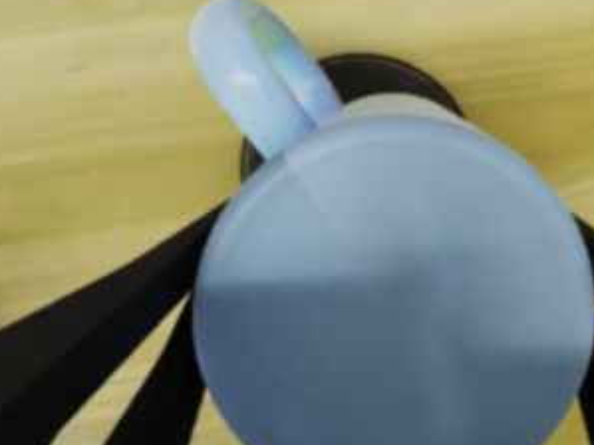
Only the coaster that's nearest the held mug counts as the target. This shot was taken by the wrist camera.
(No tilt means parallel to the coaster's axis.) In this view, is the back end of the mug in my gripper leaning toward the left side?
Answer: Yes
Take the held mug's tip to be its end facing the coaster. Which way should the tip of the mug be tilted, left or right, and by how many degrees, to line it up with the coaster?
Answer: Left, 3.2 degrees
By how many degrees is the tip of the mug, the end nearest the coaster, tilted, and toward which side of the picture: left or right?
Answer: 3.2° to the right
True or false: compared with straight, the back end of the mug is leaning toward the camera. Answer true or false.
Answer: true
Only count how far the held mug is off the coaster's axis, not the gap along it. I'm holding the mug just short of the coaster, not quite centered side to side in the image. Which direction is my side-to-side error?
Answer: Rightward.
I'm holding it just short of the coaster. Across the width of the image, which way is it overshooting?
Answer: To the right.
